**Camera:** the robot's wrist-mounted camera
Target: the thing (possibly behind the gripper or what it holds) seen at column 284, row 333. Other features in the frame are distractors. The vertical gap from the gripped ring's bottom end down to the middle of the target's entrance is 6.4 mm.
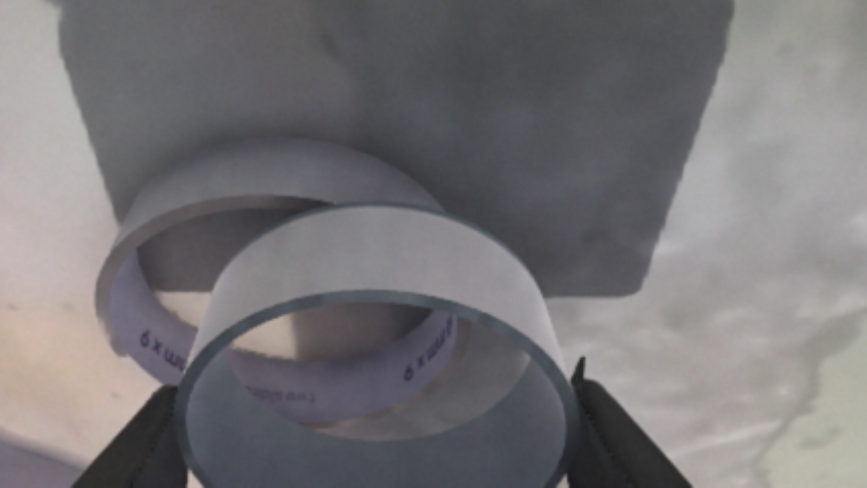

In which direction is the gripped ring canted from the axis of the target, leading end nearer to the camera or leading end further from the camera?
further
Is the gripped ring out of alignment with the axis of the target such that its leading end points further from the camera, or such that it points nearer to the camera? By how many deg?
further, 8 deg
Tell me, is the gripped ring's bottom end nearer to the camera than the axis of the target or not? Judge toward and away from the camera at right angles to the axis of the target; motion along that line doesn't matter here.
yes
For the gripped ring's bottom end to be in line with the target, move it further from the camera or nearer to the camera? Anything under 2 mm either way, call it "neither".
further
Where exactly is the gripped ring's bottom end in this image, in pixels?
(375, 338)
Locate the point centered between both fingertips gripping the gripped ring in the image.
(376, 407)
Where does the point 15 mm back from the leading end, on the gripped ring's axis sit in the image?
(374, 413)
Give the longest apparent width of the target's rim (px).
350 px
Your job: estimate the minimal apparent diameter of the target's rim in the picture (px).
213 px
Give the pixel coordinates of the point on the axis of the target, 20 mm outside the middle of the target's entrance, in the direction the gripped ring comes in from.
(268, 436)
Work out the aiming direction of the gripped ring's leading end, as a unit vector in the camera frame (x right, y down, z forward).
[0.03, -0.46, 0.89]
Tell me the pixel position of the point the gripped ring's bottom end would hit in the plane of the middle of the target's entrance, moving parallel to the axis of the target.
(376, 309)
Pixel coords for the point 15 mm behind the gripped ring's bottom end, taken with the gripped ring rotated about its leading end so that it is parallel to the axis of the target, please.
(375, 421)
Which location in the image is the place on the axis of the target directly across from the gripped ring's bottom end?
(279, 363)
